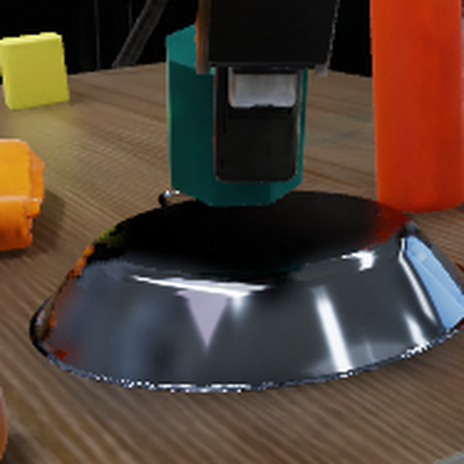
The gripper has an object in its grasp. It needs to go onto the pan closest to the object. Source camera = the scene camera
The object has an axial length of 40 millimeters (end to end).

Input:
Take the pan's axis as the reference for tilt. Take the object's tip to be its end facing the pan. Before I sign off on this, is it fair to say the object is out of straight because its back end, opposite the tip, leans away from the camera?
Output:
No
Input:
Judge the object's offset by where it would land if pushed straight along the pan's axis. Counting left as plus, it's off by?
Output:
4.9 mm
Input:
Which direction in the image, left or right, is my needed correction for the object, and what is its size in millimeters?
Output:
Right, 4.9 mm
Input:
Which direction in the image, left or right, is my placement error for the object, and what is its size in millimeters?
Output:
Left, 4.9 mm
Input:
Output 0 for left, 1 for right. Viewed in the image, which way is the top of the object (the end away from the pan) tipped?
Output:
1
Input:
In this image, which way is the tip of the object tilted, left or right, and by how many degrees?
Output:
Left, 5 degrees
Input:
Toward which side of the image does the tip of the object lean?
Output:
Left
